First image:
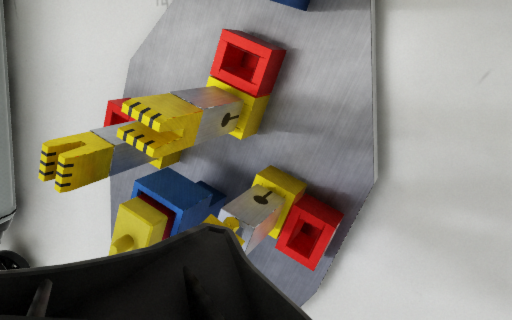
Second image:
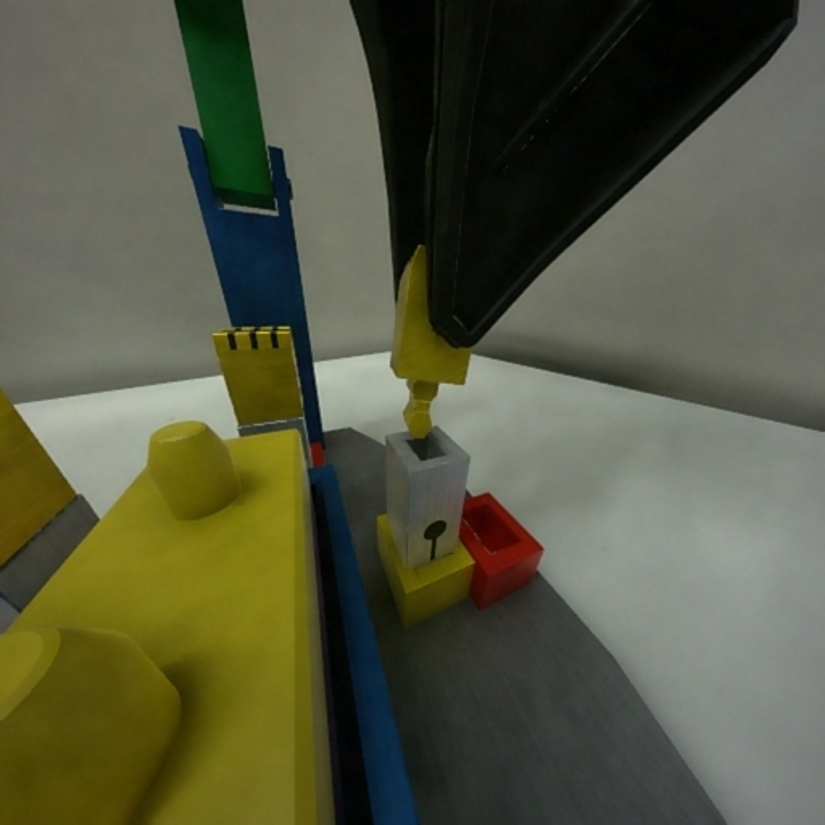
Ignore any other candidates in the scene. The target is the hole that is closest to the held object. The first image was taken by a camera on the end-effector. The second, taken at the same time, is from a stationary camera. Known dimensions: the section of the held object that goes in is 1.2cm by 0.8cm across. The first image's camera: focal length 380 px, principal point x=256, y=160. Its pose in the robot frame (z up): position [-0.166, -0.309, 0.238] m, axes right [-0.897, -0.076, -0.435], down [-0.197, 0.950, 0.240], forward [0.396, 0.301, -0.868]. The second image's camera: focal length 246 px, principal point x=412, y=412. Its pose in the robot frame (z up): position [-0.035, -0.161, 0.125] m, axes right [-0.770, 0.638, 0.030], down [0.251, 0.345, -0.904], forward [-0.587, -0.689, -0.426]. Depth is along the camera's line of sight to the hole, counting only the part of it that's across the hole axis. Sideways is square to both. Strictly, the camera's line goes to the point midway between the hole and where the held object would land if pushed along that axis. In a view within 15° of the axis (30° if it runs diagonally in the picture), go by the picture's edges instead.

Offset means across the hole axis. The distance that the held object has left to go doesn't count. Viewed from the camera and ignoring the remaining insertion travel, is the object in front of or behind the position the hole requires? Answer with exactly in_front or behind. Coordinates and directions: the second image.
behind
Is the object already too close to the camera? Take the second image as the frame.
No
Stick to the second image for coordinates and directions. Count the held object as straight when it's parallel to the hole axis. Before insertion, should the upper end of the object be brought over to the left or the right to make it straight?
left
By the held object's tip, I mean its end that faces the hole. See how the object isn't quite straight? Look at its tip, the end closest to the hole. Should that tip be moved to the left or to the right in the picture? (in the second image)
Right
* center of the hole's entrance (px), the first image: x=231, y=234
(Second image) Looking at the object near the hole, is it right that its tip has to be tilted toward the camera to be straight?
No
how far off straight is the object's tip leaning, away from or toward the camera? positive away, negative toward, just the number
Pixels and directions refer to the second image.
-8°
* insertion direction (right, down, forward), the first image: [0.44, -0.24, 0.87]
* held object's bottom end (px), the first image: x=229, y=226
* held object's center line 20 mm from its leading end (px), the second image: x=423, y=373
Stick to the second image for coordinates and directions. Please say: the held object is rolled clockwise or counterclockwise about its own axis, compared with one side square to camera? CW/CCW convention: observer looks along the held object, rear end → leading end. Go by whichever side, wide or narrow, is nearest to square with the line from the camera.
counterclockwise
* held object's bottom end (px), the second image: x=414, y=431
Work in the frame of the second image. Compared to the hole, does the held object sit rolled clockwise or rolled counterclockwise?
clockwise
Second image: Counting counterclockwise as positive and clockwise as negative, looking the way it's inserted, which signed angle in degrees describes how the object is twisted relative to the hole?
-14°
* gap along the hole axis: 2 mm
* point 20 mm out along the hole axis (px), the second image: x=429, y=387
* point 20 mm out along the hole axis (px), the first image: x=210, y=252
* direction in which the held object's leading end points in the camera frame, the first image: [0.27, -0.24, 0.93]
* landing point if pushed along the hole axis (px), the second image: x=414, y=437
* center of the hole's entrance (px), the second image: x=425, y=444
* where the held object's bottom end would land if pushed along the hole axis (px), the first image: x=231, y=224
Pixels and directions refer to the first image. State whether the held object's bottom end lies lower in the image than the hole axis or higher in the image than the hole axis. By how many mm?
4 mm higher
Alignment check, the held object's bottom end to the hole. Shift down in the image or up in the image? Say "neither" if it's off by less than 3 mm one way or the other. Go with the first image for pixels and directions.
down
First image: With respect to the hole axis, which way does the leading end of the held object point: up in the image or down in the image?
up
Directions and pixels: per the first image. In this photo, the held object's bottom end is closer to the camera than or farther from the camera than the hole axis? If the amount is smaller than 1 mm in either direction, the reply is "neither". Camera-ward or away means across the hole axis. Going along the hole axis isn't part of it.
closer
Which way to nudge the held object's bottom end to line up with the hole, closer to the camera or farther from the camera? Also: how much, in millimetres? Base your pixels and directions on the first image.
5 mm farther
